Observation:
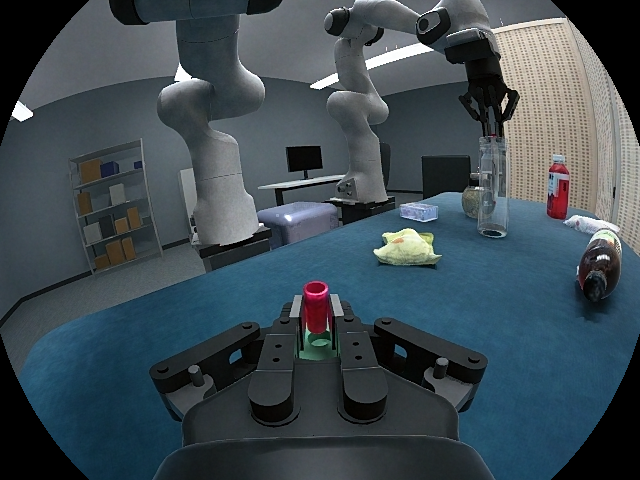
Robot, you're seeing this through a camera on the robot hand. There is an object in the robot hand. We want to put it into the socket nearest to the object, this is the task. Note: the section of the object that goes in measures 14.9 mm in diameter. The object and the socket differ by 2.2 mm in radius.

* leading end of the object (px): [317, 327]
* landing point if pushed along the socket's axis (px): [319, 341]
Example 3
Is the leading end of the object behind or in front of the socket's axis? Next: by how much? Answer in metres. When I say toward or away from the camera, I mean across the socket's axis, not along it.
in front, 0.0041 m
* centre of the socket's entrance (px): [319, 337]
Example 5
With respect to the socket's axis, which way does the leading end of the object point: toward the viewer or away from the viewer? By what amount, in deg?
away, 6°
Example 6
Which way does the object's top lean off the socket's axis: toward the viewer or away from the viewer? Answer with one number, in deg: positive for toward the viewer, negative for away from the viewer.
6
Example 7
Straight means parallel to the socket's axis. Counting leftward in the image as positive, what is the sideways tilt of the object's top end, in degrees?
-4°
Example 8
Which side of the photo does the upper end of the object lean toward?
The right.
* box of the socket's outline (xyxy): [307, 329, 332, 345]
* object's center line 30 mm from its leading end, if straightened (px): [312, 292]
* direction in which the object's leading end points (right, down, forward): [0.02, 0.92, 0.38]
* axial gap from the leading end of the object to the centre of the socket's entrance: 0.0139 m
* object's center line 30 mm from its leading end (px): [315, 294]
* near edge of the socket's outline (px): [321, 345]
